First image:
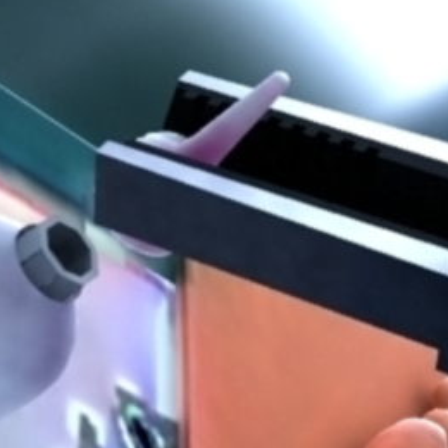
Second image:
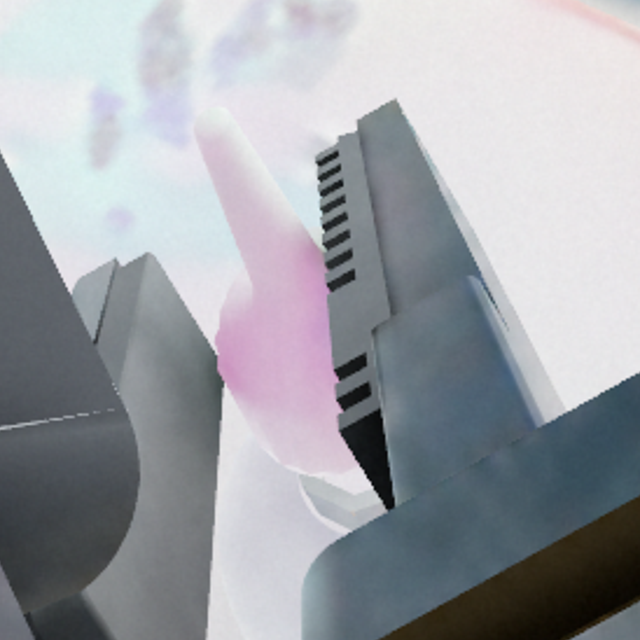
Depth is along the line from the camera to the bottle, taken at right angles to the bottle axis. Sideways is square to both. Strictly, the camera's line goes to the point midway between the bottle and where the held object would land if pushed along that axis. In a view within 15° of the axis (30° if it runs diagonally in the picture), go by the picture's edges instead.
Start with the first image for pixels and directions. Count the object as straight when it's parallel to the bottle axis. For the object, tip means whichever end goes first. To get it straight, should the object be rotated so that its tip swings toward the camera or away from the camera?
Toward the camera
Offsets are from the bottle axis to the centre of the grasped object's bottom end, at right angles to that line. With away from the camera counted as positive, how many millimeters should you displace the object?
-1.2 mm
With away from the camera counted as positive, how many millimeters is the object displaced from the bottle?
1.2 mm
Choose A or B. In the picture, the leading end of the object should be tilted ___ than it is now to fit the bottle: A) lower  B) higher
B
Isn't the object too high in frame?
No
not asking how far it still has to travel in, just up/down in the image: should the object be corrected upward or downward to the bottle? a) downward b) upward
b
